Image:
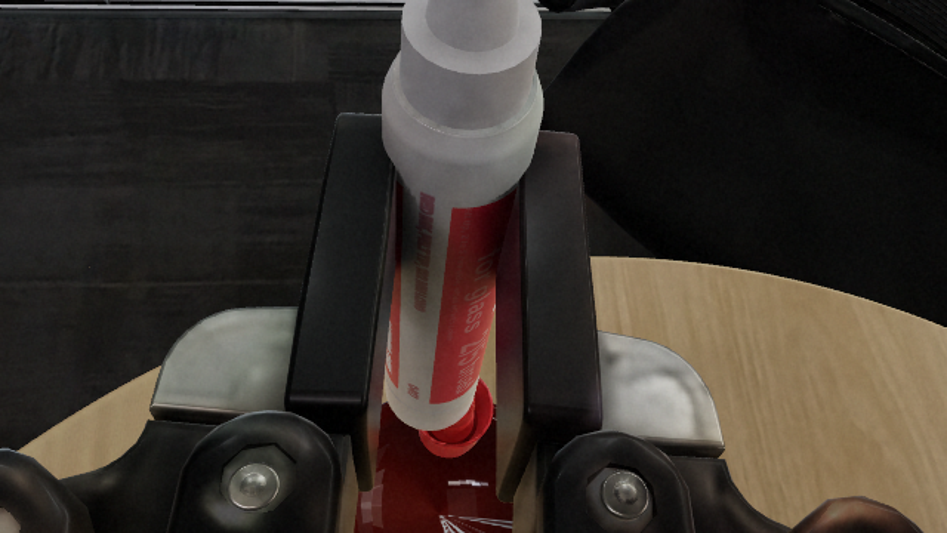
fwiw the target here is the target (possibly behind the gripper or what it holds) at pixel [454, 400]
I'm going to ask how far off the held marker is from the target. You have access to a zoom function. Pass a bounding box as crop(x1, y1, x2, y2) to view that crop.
crop(320, 290, 500, 470)
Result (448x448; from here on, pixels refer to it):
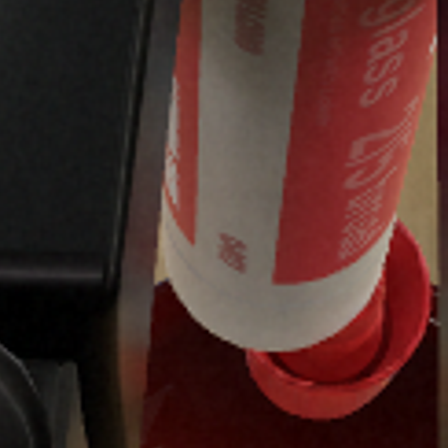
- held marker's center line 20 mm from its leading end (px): (284, 154)
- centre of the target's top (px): (335, 274)
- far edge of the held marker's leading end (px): (290, 144)
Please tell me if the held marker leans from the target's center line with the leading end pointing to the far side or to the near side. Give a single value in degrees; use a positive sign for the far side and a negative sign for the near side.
-3
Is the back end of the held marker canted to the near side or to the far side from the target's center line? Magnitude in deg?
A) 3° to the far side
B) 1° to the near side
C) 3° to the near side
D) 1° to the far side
A
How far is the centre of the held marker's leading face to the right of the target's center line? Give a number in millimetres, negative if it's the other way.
-5.5
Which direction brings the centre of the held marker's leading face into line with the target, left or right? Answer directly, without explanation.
right
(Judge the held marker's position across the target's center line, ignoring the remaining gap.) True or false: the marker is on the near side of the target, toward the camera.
True
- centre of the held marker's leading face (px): (274, 246)
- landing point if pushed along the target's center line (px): (269, 296)
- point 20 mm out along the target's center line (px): (348, 206)
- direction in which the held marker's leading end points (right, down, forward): [-0.09, 0.47, 0.88]
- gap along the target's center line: 15.5 mm
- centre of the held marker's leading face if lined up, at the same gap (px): (345, 222)
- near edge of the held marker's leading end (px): (257, 354)
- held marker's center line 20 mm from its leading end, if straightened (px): (281, 166)
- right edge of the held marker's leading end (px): (382, 262)
